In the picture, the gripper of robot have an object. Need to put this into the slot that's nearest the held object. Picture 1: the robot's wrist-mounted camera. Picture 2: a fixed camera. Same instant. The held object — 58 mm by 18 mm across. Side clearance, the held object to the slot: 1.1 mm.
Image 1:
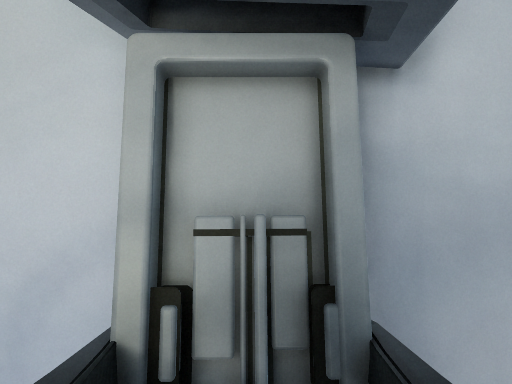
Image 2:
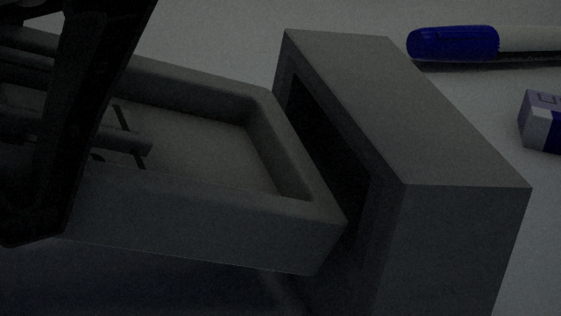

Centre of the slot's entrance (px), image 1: (244, 18)
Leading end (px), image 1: (242, 50)
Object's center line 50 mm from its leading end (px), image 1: (242, 231)
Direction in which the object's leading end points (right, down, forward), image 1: [-0.01, -0.98, 0.17]
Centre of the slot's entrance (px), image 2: (321, 154)
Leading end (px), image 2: (293, 178)
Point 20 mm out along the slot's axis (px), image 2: (248, 151)
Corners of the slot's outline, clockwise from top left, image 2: (294, 71), (371, 176), (352, 249), (280, 136)
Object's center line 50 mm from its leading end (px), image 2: (125, 143)
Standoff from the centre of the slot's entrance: 6 mm
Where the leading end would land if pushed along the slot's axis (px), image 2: (312, 178)
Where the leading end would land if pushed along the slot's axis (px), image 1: (244, 29)

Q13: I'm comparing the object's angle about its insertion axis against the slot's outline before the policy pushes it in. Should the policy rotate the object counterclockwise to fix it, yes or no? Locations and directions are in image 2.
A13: Yes.

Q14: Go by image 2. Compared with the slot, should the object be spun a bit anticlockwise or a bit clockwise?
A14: anticlockwise

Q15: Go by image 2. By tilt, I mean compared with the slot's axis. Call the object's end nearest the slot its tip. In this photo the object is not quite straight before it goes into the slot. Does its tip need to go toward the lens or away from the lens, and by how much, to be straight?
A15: Toward the lens, 13.9°

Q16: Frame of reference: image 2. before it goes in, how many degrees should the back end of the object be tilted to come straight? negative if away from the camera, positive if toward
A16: -13.9°

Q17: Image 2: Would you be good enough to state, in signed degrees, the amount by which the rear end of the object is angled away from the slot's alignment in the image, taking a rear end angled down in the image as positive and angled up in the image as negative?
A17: -8.2°

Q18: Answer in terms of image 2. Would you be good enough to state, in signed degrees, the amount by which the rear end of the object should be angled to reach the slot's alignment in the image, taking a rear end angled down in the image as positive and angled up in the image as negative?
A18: +8.2°

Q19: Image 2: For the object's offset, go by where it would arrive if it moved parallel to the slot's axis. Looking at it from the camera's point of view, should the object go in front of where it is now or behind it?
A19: front
